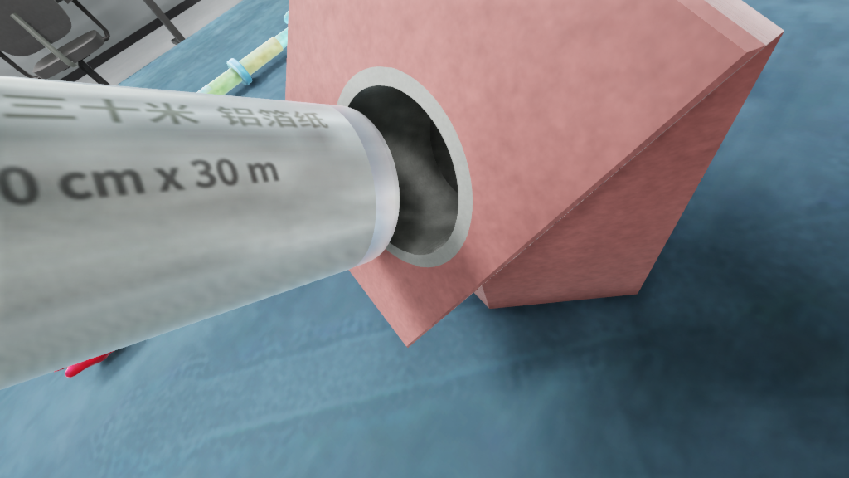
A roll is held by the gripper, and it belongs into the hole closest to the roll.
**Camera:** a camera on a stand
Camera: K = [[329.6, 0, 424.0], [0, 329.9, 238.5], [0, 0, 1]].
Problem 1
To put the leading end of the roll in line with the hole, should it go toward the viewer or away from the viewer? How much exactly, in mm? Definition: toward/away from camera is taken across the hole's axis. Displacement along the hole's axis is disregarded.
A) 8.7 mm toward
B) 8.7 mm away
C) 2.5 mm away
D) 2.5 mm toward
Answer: A
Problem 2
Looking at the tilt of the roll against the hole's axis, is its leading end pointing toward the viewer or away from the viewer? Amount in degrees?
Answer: Away, 7°
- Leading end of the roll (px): (351, 187)
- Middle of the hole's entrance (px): (392, 178)
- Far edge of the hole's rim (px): (352, 193)
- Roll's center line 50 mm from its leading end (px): (67, 224)
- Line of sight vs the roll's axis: 54°
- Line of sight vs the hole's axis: 54°
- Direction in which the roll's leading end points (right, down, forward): [0.66, -0.22, 0.72]
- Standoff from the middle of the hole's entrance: 6.7 mm
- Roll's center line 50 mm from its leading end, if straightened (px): (98, 284)
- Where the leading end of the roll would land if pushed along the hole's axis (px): (371, 179)
